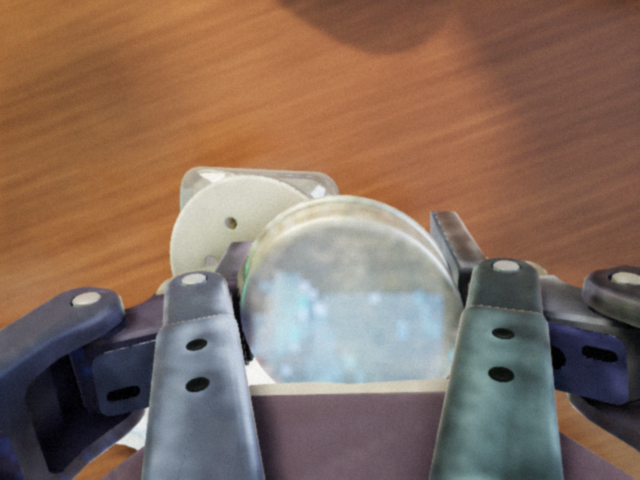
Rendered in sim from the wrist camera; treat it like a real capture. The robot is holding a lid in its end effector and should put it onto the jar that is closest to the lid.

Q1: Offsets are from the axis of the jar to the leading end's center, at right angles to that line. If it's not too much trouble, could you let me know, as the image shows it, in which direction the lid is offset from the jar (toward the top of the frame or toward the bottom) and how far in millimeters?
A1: Toward the bottom of the frame, 5.1 mm
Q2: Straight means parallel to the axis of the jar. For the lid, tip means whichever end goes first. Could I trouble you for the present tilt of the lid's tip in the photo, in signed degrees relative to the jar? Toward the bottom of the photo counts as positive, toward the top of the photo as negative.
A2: -13°
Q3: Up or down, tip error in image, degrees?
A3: Up 13°
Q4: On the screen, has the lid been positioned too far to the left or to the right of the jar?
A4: It has been positioned too far to the right.
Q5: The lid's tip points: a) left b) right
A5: b
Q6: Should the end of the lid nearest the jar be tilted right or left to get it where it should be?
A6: left
